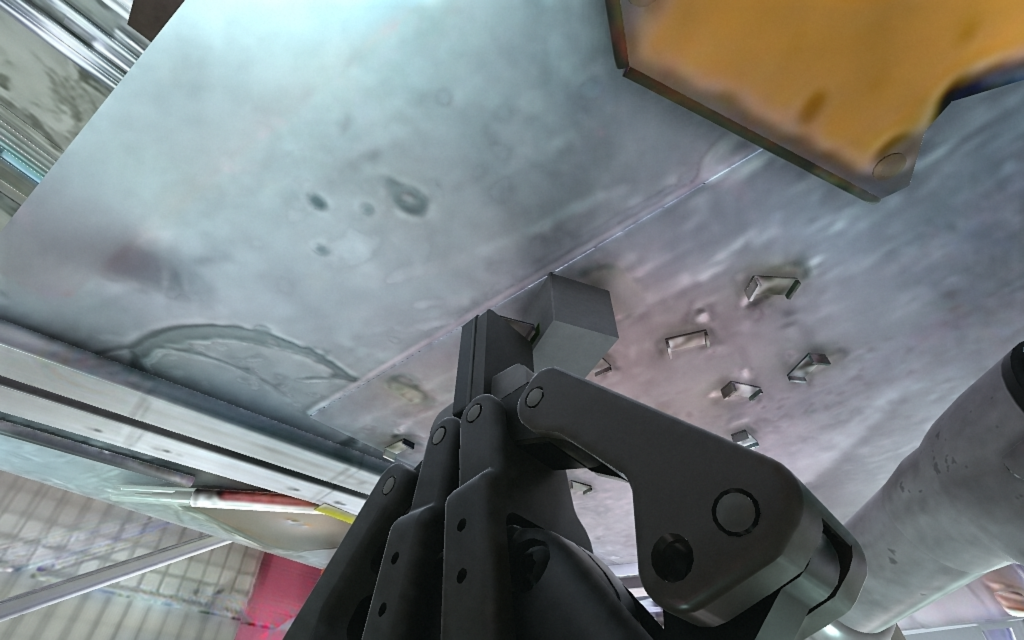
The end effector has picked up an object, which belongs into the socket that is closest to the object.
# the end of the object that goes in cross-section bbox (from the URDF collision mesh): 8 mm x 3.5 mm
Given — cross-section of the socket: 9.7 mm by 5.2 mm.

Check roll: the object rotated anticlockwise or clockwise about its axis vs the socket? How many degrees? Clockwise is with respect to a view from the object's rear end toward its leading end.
Anticlockwise, 3°
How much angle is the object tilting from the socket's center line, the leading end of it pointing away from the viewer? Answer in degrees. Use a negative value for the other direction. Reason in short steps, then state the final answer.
Leading end at (530,335)
10 mm back along its center line: (503,328)
If it were straight, that would be at (502,327)
The difference has a component of 0.7 px toward the viewer
At about 0.76 px/mm, that's 0.7 / 0.76 = 0.9 mm
Its rear end leans asin(0.9 / 10) = 5° that way, so its leading end points away from the viewer
Final answer: 5
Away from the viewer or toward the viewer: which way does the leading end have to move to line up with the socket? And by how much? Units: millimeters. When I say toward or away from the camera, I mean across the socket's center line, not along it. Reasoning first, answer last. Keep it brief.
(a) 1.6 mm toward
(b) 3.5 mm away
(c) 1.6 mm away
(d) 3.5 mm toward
Leading end at (530,335), socket at (533,336)
Gap along the axis ≈ 2.6 mm
Pushed straight in, it lands at (537,337)
Its miss has a component of 3.3 px toward the viewer
Scale that way ≈ 0.94 px/mm
Offset = 3.3 / 0.94 = 3.5 mm
Final answer: b
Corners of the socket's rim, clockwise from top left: (539,322), (539,333), (528,350), (528,339)
